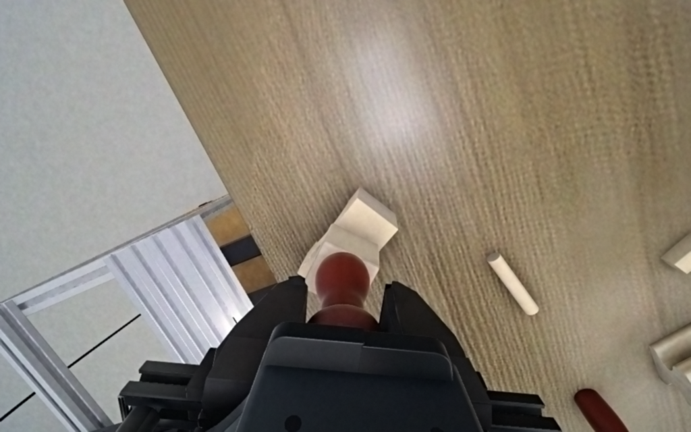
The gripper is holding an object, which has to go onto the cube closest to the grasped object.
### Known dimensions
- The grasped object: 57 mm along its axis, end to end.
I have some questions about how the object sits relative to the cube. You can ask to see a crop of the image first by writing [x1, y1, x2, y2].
[260, 180, 430, 350]
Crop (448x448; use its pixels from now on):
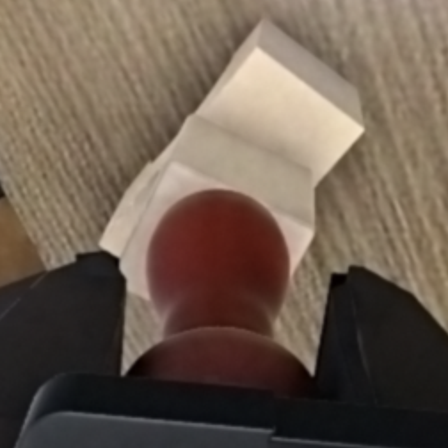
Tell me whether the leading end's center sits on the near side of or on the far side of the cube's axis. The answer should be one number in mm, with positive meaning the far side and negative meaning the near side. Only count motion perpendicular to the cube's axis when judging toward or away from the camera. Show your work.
Leading end at [217, 247], cube at [211, 259]
Gap along the axis ≈ 3.1 mm
Pushed straight on, it lands at [219, 239]
Its miss has a component of 21.7 px to the near side
Scale that way ≈ 4.82 px/mm
Offset = 21.7 / 4.82 = 4.5 mm
Final answer: -4.5
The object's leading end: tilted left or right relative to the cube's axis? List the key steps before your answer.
Leading end at [217, 247]
30 mm back along its center line: [217, 350]
If it were straight, that would be at [195, 347]
The difference has a component of 22.6 px right
At about 6.96 px/mm, that's 22.6 / 6.96 = 3.2 mm
Its back end leans asin(3.2 / 30) = 6° that way, so its leading end points left
Final answer: left
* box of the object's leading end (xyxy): [151, 186, 284, 304]
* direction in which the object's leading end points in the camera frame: [-0.01, -0.31, 0.95]
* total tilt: 6 degrees
